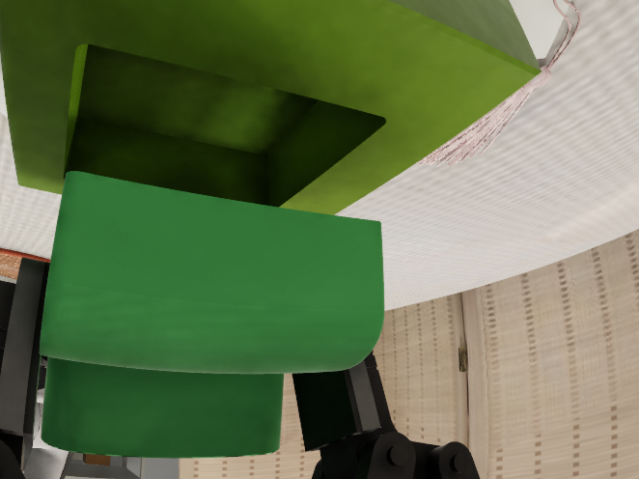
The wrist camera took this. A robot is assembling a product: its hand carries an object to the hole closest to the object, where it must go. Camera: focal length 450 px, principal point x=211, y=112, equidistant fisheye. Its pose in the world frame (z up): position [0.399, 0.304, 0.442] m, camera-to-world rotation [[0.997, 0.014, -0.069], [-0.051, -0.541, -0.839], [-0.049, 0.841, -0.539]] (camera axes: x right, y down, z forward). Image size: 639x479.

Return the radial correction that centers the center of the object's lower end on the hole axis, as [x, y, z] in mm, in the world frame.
[0.8, 5.5, 0.0]
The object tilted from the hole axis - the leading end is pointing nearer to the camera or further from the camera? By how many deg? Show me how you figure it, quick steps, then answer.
If it were straight, the object would be seen about 73° from end-on
It's seen about 77° from end-on
Its rear end leans 77 - 73 = 4° further from the camera, so its leading end points nearer to the camera
Answer: 4° nearer
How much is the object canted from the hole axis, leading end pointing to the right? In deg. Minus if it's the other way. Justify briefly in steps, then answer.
Leading end at x=193, y=236
50 mm back along its center line: x=178, y=443
If it were straight, that would be at x=179, y=446
The difference has a component of 2.1 px to the left
At about 4.57 px/mm, that's 2.1 / 4.57 = 0.5 mm
Its rear end leans asin(0.5 / 50) = 1° that way, so its leading end points to the right
Answer: 1
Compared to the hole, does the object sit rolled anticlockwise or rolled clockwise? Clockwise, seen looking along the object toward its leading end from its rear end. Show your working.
Across its leading end, its midline runs from x=60, y=213 to x=308, y=250
Matched to the hole, that would run from x=60, y=214 to x=309, y=250
So it's rolled about 2° clockwise
Answer: clockwise
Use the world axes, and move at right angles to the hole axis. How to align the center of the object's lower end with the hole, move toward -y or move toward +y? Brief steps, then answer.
Move to the right ≈ 0.2 mm, along [0.99, -0.11, 0.00]
Move further from the camera ≈ -5.6 mm, along [-0.11, -0.99, 0.00]
y: 0.2 × -0.11 + -5.6 × -0.99 = 5.5 mm
Answer: +y
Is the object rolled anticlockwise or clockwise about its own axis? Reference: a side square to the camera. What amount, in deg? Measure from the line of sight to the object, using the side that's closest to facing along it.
17° clockwise
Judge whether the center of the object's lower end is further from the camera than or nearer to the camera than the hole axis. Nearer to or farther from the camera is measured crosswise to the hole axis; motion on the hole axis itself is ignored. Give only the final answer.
further
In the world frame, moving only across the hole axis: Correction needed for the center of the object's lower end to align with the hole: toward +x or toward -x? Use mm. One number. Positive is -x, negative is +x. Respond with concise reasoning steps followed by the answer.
Move to the right ≈ 0.2 mm, along [0.99, -0.11, 0.00]
Move further from the camera ≈ -5.6 mm, along [-0.11, -0.99, 0.00]
x: 0.2 × 0.99 + -5.6 × -0.11 = 0.8 mm
Answer: -0.8
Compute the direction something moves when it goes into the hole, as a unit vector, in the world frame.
[0.00, 0.00, -1.00]
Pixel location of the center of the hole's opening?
x=199, y=156
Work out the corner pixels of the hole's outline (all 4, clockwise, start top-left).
x=76, y=41, x=391, y=119, x=265, y=216, x=63, y=180
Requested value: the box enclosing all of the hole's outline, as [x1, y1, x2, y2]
[63, 41, 391, 216]
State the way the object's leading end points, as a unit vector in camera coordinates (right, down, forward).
[0.06, -0.87, 0.48]
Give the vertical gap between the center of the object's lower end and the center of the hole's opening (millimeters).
18.9
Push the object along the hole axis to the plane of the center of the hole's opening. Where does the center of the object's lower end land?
x=198, y=166
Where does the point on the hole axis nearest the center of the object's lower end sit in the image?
x=194, y=230
